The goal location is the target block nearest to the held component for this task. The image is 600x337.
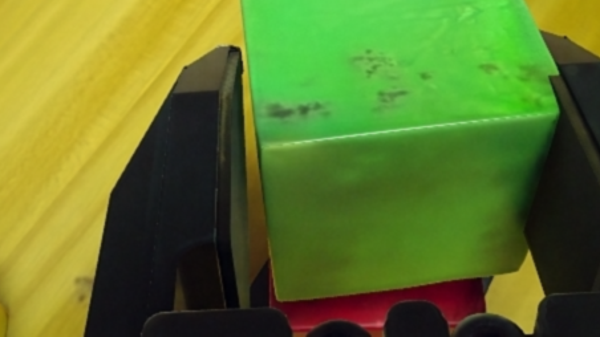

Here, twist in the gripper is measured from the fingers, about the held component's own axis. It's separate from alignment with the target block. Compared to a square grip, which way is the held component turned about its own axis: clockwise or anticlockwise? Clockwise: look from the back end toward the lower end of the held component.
Anticlockwise
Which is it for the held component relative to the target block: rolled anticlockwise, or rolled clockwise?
Anticlockwise
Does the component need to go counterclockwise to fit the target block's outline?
No
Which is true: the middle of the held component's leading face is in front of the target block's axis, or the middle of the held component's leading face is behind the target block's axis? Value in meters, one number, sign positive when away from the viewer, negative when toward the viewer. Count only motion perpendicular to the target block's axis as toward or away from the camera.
0.000
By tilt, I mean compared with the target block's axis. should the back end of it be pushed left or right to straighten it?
right
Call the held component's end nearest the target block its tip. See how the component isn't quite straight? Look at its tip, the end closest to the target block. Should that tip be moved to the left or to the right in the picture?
Left
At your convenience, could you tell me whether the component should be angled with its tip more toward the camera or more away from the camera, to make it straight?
Away
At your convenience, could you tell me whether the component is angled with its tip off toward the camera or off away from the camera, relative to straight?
Toward
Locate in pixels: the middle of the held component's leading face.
(376, 188)
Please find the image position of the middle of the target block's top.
(370, 224)
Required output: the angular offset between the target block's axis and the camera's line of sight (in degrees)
25
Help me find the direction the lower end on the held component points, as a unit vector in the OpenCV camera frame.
[0.05, 0.68, 0.73]
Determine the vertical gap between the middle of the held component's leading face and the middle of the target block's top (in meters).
0.015
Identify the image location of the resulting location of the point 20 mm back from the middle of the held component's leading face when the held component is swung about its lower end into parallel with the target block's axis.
(383, 128)
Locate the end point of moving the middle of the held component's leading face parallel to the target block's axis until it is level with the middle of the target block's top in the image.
(372, 223)
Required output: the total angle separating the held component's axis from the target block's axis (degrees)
9
